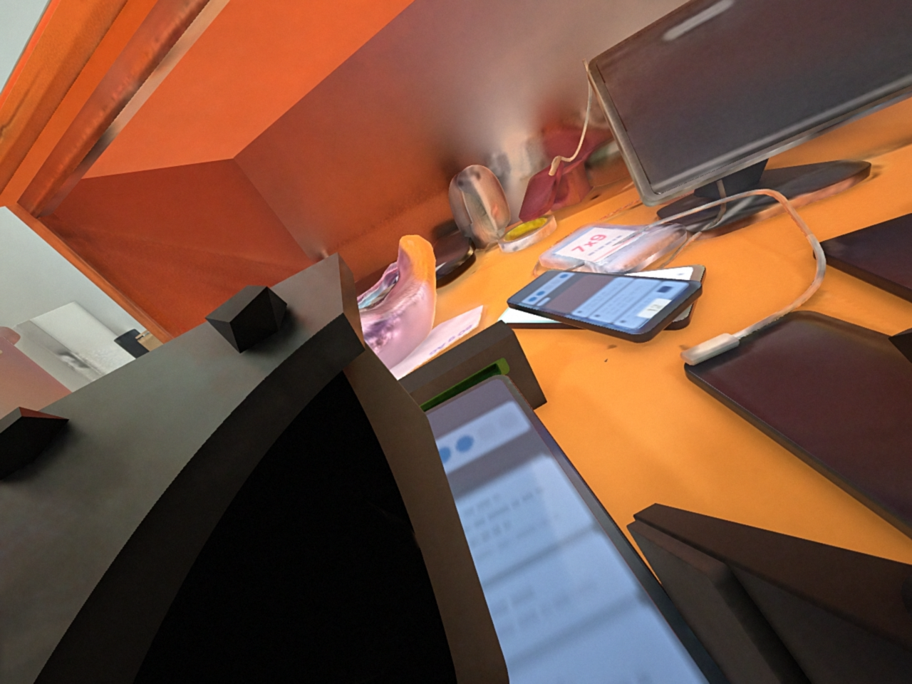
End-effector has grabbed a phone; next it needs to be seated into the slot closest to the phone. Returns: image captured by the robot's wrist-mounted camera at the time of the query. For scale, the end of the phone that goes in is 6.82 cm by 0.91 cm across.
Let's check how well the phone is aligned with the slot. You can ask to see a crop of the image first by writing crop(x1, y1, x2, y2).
crop(220, 154, 750, 684)
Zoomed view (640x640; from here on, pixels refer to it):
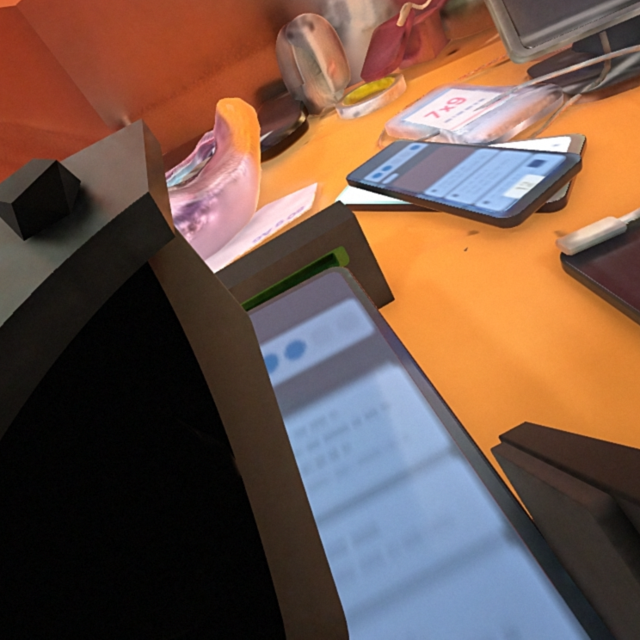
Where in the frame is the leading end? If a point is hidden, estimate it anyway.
(279, 302)
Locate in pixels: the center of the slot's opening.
(281, 291)
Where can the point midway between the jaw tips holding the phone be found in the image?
(375, 607)
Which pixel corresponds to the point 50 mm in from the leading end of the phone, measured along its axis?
(308, 388)
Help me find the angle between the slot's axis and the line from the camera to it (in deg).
35.8 degrees
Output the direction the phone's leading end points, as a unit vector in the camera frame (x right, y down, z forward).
[-0.21, -0.40, 0.89]
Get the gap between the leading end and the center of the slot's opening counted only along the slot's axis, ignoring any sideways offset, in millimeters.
28.6 mm
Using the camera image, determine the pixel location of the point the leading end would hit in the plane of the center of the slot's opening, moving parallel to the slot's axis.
(267, 270)
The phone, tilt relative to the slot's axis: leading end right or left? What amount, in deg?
right, 0.4 degrees
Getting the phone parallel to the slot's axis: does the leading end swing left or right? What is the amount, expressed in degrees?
left, 0.4 degrees
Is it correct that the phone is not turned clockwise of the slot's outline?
No
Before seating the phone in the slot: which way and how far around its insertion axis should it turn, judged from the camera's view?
counterclockwise 2.4°
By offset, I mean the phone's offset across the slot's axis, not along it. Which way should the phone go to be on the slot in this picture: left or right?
right
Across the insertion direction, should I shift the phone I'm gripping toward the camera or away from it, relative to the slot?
I should shift it away from the camera.
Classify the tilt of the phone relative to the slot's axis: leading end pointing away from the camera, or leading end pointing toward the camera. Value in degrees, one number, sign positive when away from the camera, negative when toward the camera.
0.4
